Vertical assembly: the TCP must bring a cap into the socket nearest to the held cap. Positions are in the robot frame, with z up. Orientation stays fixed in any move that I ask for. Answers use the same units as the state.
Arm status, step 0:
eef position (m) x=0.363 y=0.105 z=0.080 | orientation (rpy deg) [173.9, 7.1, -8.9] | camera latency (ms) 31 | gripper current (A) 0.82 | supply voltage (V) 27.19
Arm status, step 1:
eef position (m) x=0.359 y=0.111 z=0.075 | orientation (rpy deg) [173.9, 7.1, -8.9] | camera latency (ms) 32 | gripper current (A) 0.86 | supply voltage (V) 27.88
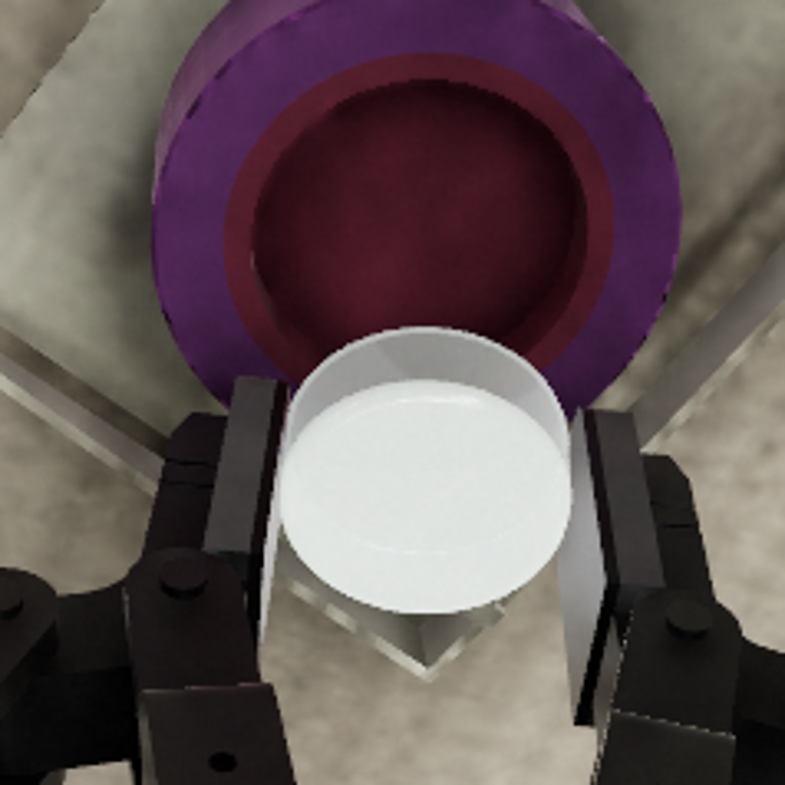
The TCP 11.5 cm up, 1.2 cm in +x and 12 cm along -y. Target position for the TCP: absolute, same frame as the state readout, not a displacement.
x=0.371 y=-0.009 z=0.190
